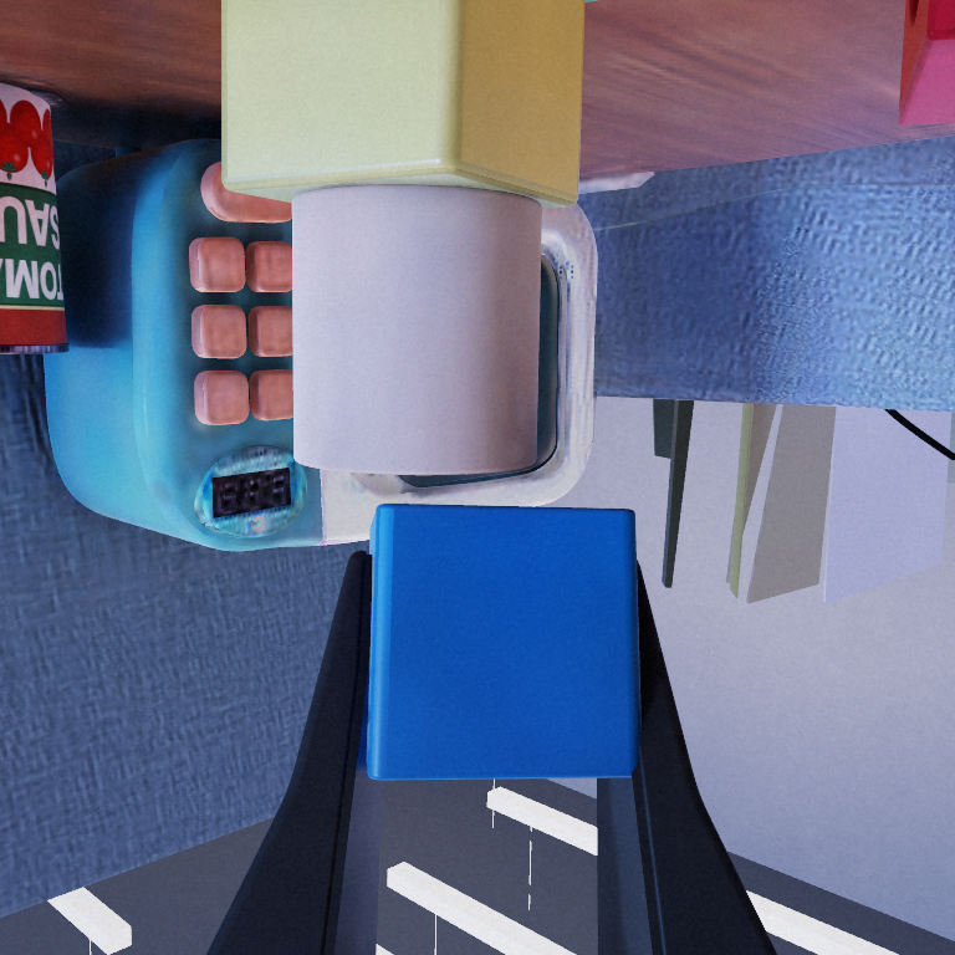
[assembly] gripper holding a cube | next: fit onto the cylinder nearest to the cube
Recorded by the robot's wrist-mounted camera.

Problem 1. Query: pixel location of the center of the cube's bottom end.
(491, 518)
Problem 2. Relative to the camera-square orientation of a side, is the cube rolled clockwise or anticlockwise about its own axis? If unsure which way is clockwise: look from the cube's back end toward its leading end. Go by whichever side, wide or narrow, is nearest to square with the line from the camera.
Clockwise
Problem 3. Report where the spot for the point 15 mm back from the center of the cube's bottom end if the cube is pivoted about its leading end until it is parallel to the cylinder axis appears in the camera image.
(489, 637)
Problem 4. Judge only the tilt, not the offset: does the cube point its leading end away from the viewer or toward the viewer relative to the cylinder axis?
Away
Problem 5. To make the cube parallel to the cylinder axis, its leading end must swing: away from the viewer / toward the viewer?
Toward
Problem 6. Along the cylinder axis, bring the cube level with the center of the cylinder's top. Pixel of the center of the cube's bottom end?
(492, 459)
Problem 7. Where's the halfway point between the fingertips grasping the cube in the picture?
(503, 571)
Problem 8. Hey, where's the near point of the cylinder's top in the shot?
(410, 475)
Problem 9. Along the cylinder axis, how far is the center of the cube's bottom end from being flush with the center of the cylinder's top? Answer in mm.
7.3 mm
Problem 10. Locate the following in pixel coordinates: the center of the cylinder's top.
(415, 460)
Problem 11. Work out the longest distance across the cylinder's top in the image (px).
242
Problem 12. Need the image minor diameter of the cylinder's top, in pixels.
27
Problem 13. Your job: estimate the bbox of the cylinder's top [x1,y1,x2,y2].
[293, 448, 536, 475]
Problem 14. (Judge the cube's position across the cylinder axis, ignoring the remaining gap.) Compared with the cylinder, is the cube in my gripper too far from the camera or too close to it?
It's too far from the camera.
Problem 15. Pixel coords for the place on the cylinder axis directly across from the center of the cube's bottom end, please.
(415, 521)
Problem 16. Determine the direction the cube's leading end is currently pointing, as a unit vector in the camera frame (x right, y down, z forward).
[0.01, -0.99, 0.14]
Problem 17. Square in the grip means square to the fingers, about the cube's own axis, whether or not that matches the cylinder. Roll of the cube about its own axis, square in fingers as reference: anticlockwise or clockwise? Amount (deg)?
7° clockwise
